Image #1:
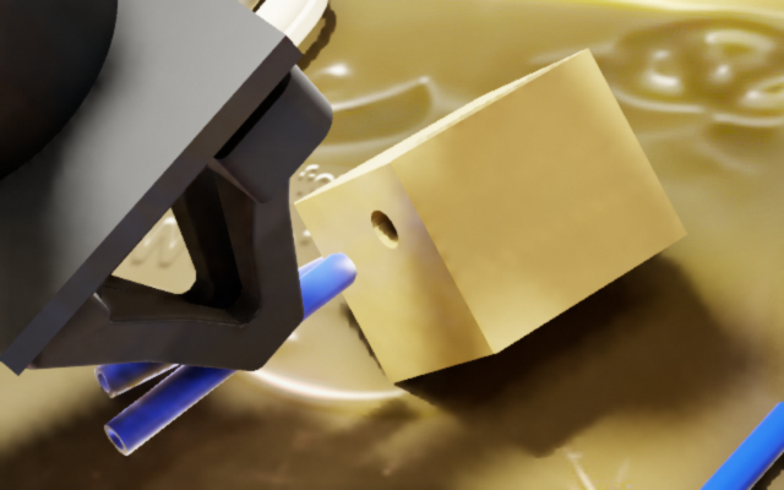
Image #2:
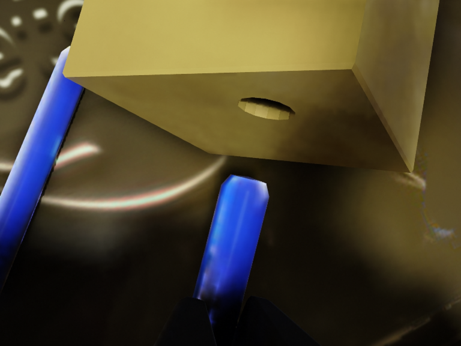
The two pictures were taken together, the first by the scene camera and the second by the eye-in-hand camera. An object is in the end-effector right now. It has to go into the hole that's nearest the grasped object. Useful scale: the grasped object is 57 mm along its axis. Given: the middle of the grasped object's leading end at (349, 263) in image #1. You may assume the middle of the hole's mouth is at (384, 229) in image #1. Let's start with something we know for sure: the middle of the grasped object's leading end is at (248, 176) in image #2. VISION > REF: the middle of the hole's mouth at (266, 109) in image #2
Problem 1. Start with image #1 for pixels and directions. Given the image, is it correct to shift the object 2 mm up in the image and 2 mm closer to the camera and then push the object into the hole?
No. Swing the object's rear end 6° up in the image and 7° closer to the camera, pivoting on its leading end. Then make that move, and slide it straight in.
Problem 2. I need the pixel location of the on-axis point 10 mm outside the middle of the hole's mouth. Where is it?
(344, 253)
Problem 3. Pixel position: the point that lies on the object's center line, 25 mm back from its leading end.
(248, 340)
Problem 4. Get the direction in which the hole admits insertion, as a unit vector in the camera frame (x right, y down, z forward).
[0.76, -0.45, 0.46]
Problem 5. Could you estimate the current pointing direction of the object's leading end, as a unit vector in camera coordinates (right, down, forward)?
[0.74, -0.57, 0.36]
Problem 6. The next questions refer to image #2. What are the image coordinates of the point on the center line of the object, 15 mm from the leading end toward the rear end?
(222, 280)
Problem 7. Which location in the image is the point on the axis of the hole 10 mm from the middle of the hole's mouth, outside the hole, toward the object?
(250, 180)
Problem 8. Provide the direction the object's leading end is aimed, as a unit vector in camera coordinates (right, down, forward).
[0.24, -0.97, 0.00]
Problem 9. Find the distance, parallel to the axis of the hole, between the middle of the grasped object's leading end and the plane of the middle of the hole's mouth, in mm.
9 mm
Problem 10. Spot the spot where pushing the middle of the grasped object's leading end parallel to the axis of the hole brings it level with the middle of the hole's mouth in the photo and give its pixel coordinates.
(262, 115)
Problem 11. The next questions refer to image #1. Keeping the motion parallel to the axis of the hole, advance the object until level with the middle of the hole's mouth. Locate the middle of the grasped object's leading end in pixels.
(386, 241)
